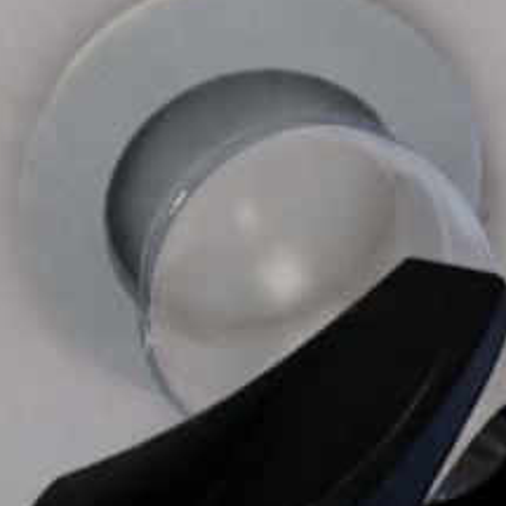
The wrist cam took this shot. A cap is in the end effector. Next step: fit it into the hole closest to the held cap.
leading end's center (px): (287, 274)
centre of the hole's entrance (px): (261, 223)
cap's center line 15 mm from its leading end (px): (313, 294)
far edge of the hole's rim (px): (305, 338)
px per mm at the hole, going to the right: 3.7
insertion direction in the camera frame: [-0.33, -0.51, 0.79]
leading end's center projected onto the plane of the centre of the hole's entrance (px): (279, 251)
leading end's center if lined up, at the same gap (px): (269, 245)

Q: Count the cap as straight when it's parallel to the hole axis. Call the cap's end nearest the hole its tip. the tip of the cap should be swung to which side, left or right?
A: right

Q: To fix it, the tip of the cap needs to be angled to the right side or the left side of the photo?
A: It needs to be angled to the right side.

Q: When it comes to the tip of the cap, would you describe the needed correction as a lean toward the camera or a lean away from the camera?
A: Toward

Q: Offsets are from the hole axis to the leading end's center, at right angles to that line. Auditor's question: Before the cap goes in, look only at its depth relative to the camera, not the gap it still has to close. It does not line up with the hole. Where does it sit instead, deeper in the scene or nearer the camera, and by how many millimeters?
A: Deeper in the scene, 10 mm

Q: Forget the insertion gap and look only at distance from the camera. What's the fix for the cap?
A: Move it toward the camera.
